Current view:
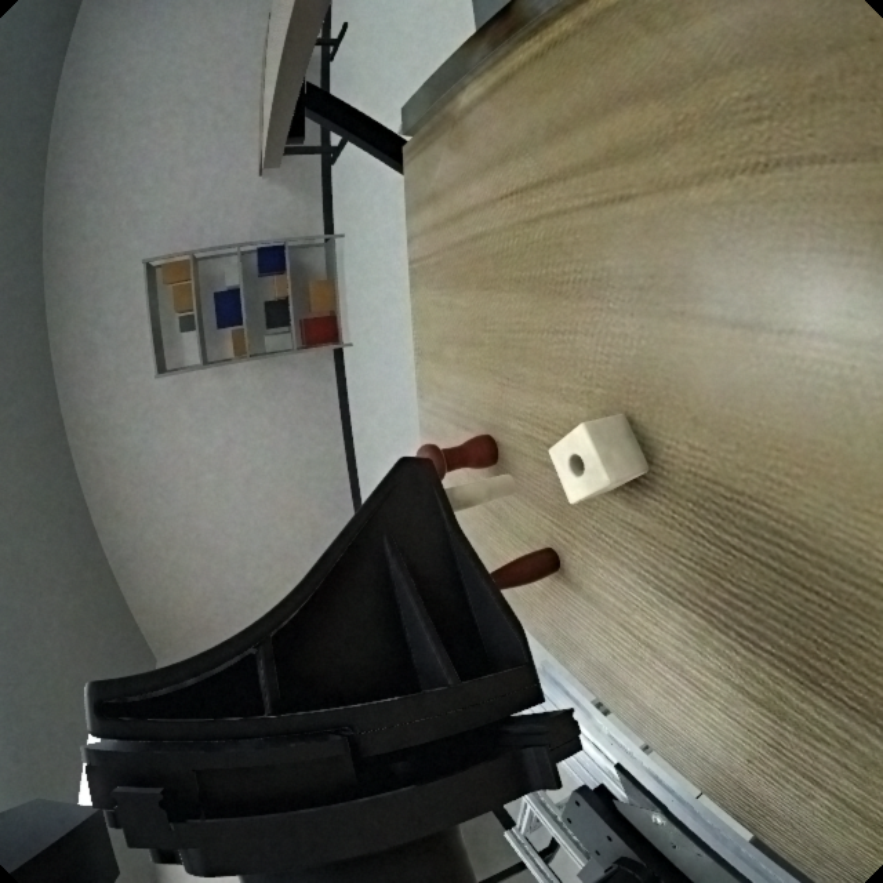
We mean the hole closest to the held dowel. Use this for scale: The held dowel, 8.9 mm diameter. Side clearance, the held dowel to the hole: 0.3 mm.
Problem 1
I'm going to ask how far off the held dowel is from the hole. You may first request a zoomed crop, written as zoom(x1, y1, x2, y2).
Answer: zoom(430, 340, 660, 570)
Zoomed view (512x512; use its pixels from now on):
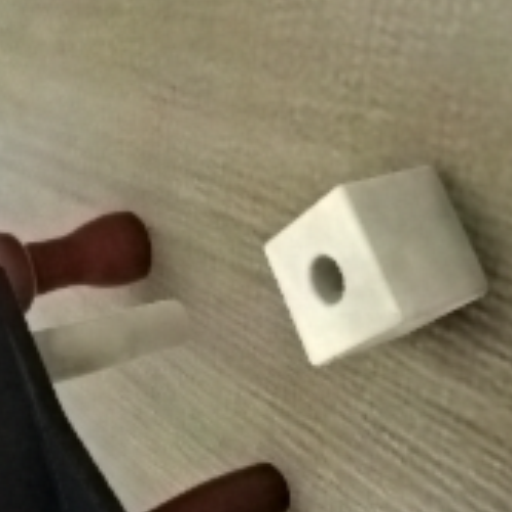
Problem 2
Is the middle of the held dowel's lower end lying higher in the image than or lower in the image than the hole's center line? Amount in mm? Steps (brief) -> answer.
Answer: Leading end at (173, 323), hole at (324, 280)
Gap along the axis ≈ 36.1 mm
Pushed straight in, it lands at (324, 280)
Its miss has a component of 0.6 px up in the image
Scale that way ≈ 5.04 px/mm
Offset = 0.6 / 5.04 = 0.1 mm
Answer: higher, 0.1 mm
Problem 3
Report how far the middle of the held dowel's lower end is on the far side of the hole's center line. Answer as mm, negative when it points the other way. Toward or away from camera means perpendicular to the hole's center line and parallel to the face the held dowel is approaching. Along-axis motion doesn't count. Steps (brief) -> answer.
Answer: Leading end at (173, 323), hole at (324, 280)
Gap along the axis ≈ 36.1 mm
Pushed straight in, it lands at (324, 280)
Its miss has a component of 0.3 px away from the camera
Scale that way ≈ 3.22 px/mm
Offset = 0.3 / 3.22 = 0.1 mm
Answer: 0.1
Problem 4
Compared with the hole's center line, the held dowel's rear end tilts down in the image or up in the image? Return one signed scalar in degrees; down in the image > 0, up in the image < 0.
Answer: 0
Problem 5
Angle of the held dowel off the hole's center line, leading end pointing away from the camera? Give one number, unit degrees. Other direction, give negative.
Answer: 14
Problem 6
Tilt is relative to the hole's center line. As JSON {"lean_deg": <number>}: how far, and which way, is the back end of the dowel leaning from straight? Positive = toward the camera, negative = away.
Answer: {"lean_deg": 14}
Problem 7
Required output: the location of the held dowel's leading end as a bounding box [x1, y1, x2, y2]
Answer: [155, 299, 192, 347]
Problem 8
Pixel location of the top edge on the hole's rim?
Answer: (317, 255)
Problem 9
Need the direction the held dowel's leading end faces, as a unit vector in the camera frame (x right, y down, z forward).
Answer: [0.79, -0.12, 0.60]
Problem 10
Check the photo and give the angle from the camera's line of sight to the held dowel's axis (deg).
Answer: 45°
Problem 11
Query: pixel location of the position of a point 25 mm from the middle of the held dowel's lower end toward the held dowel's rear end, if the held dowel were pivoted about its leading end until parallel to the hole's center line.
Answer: (47, 357)
